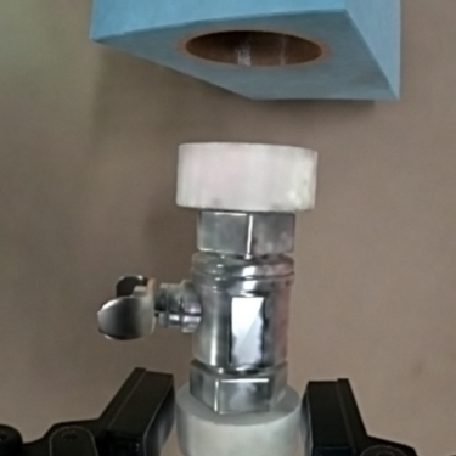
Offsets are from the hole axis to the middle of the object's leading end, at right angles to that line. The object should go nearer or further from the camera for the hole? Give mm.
Further, 4.2 mm.
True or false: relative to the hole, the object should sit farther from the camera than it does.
True
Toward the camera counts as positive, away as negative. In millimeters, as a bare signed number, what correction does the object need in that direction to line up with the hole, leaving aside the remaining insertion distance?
-4.2
